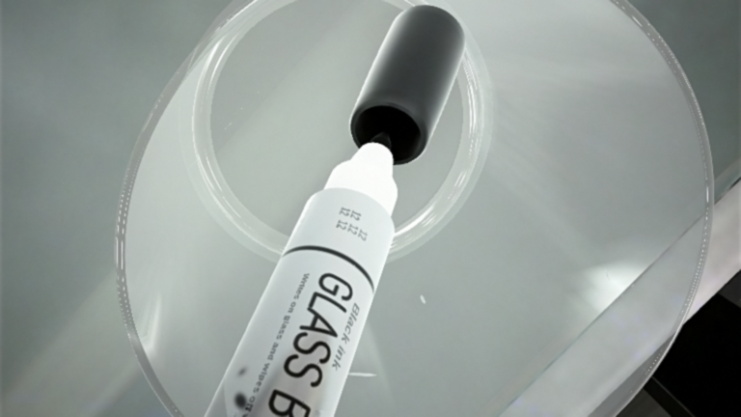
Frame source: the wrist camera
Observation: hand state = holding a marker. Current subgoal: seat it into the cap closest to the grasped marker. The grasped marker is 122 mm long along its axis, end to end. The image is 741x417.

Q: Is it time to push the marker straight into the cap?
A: Yes. It's lined up and straight, so slide it straight in.

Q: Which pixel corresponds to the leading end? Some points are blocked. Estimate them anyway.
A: (384, 135)

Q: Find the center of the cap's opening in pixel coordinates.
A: (387, 134)

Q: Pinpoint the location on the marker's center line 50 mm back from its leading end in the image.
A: (298, 348)

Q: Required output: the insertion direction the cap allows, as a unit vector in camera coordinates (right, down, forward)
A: [0.27, -0.66, 0.70]

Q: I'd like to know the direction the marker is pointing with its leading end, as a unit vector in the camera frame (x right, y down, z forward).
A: [0.26, -0.68, 0.69]

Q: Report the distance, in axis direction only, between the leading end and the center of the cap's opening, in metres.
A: 0.003 m

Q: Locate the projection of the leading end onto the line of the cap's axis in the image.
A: (384, 142)

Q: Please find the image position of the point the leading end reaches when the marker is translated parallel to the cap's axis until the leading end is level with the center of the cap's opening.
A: (388, 126)
